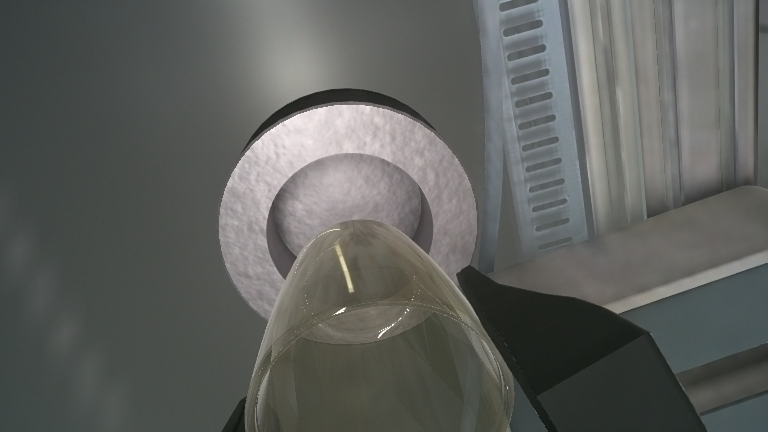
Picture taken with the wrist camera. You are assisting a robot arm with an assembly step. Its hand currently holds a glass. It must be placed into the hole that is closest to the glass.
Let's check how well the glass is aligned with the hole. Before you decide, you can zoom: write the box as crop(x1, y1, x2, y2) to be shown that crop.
crop(150, 22, 560, 432)
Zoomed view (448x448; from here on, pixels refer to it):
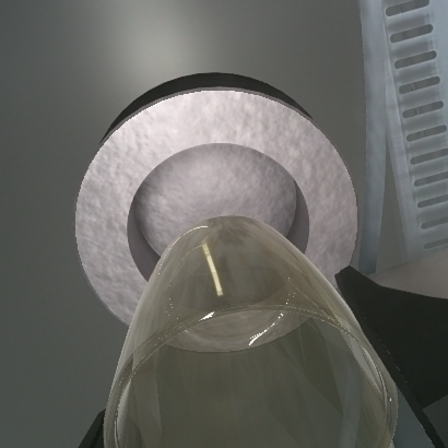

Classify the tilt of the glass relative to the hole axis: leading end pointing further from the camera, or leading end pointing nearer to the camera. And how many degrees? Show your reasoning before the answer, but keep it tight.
If it were straight, the glass would be seen about 27° from end-on
It's seen about 28° from end-on
Its back end leans 28 - 27 = 1° further from the camera, so its leading end points nearer to the camera
=> 1° nearer

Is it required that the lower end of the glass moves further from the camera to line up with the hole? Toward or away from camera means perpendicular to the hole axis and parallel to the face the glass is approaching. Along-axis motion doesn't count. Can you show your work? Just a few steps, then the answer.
Leading end at [228, 282], hole at [219, 232]
Gap along the axis ≈ 13.8 mm
Pushed straight in, it lands at [226, 266]
Its miss has a component of 34.6 px further from the camera
Scale that way ≈ 2.34 px/mm
Offset = 34.6 / 2.34 = 14.8 mm
=> no

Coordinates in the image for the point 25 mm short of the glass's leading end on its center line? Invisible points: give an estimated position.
[234, 317]

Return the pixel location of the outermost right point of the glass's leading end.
[300, 272]

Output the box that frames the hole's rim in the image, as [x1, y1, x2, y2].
[127, 143, 309, 311]

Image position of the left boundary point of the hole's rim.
[128, 242]

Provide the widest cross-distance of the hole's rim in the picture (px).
182

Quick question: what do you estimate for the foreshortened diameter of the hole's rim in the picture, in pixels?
168

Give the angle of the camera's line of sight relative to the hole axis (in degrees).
22

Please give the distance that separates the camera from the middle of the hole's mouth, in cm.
22.9 cm

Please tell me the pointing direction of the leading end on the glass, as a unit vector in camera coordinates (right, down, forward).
[-0.12, -0.36, 0.92]
